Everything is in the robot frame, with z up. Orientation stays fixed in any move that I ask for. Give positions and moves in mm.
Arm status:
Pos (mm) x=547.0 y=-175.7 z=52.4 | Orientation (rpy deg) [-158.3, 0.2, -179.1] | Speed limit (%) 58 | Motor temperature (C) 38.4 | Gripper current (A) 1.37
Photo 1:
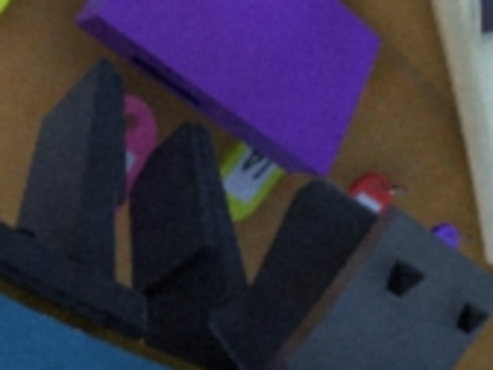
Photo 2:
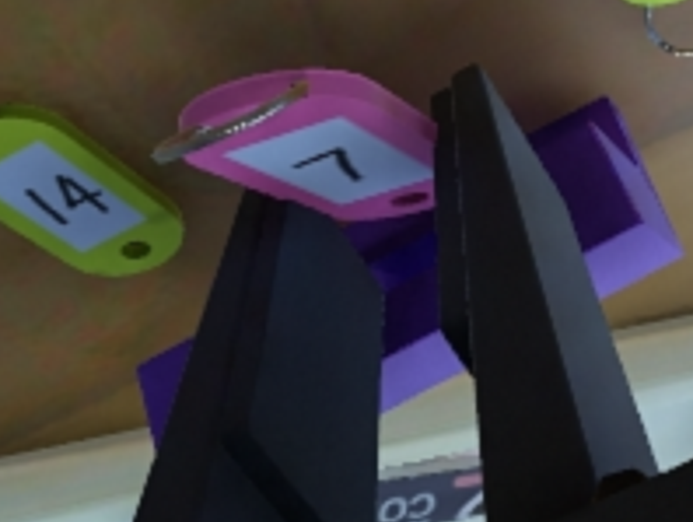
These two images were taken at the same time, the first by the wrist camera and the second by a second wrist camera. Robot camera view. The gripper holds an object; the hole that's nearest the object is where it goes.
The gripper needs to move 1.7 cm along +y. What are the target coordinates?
x=547.0 y=-158.7 z=52.4
